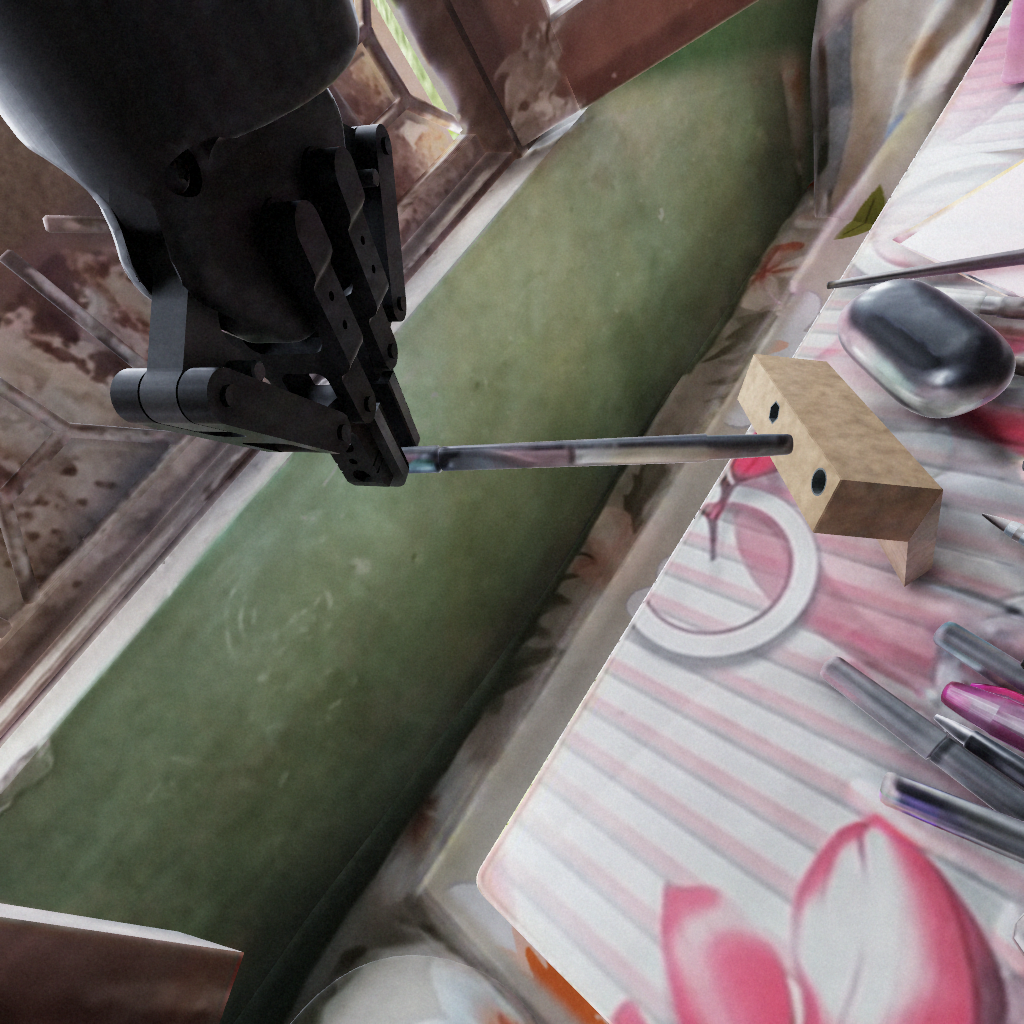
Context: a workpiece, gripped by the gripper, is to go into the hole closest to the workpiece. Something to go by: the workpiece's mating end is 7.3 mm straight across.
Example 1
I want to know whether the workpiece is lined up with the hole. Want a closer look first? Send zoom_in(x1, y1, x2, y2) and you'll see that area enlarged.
zoom_in(720, 370, 890, 540)
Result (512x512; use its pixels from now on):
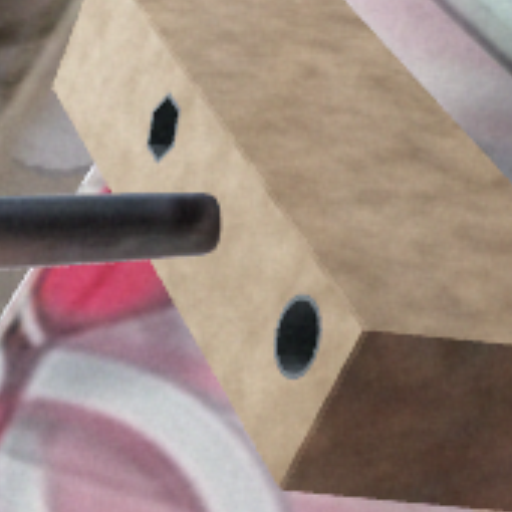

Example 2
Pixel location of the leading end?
[218, 223]

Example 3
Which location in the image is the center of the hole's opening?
[297, 336]

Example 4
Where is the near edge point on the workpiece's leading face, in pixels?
[223, 224]

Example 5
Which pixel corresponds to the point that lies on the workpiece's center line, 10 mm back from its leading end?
[115, 227]

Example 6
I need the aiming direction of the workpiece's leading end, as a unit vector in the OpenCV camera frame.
[0.95, -0.01, -0.30]

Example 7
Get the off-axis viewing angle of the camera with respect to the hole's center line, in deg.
61

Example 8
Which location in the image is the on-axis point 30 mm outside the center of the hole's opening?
[20, 309]

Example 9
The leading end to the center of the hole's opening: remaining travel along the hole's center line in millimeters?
11.1 mm

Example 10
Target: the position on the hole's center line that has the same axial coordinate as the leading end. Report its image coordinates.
[194, 326]

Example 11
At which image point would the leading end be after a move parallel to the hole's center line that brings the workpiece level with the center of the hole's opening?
[322, 234]

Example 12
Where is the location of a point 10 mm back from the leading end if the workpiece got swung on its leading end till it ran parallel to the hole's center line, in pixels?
[125, 214]

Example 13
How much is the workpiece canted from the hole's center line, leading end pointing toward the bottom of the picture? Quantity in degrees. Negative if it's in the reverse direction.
-8

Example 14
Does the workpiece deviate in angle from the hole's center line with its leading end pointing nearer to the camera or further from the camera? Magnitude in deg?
19° nearer

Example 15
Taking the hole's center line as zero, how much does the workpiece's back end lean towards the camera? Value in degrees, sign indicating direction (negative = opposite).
-19

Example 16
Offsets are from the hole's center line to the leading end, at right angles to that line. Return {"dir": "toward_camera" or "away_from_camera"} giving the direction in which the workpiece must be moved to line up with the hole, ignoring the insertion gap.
{"dir": "away_from_camera"}

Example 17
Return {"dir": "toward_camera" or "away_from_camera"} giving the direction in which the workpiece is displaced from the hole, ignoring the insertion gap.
{"dir": "toward_camera"}
